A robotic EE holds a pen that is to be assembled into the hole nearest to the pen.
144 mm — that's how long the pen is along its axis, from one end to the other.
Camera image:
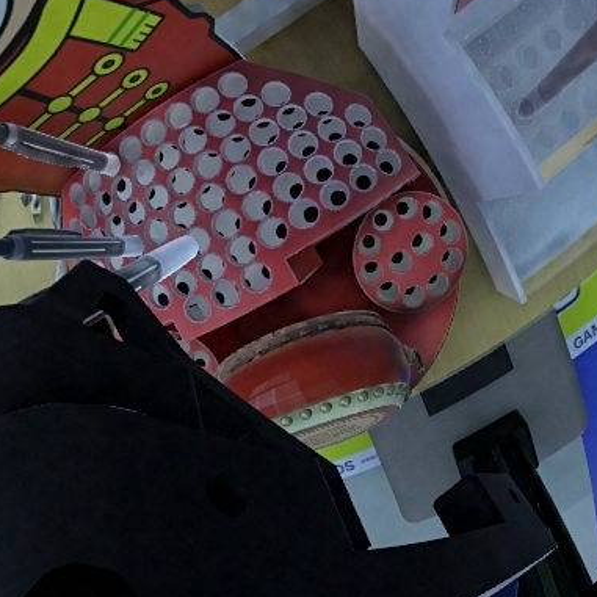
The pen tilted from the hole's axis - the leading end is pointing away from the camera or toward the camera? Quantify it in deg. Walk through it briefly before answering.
If it were straight, the pen would be seen about 21° from end-on
It's seen about 19° from end-on
Its rear end leans 21 - 19 = 2° toward the camera, so its leading end points away from the camera
So: 2° away

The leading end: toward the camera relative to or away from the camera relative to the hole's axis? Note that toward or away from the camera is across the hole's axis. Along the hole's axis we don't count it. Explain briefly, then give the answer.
Leading end at [196, 241], hole at [196, 240]
Gap along the axis ≈ 9.1 mm
Pushed straight in, it lands at [202, 240]
Its miss has a component of 6.1 px toward the camera
Scale that way ≈ 1.99 px/mm
Offset = 6.1 / 1.99 = 3.1 mm
So: toward

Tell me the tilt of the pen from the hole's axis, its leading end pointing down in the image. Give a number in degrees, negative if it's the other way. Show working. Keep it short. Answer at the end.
Leading end at [196, 241]
50 mm back along its center line: [156, 265]
If it were straight, that would be at [146, 249]
The difference has a component of 18.0 px down in the image
At about 2.8 px/mm, that's 18.0 / 2.8 = 6.4 mm
Its rear end leans asin(6.4 / 50) = 7° that way, so its leading end points up in the image
So: -7

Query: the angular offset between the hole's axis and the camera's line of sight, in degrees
21
